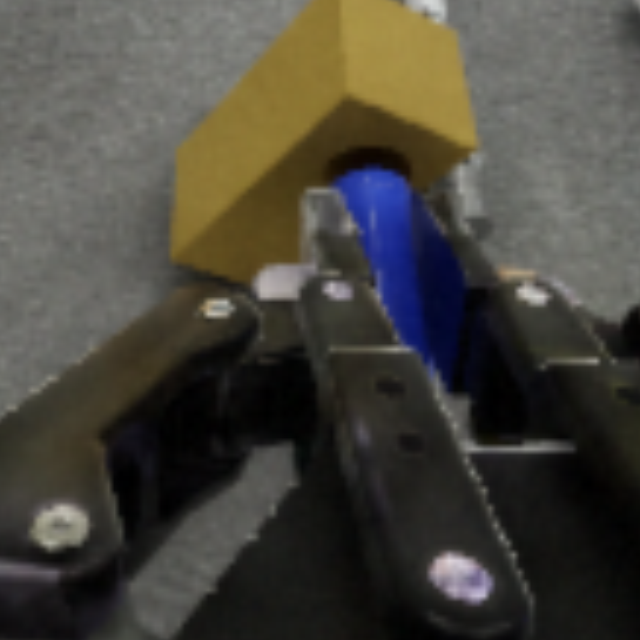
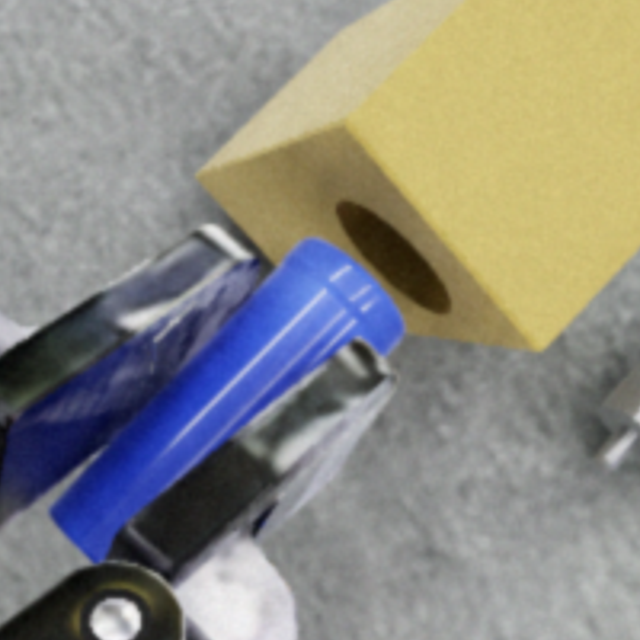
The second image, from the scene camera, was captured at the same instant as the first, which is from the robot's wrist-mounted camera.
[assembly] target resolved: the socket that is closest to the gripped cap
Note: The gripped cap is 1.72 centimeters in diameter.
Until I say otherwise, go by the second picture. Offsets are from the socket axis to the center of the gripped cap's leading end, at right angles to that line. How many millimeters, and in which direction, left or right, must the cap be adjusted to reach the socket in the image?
1.0 mm, right
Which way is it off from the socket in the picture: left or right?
Left
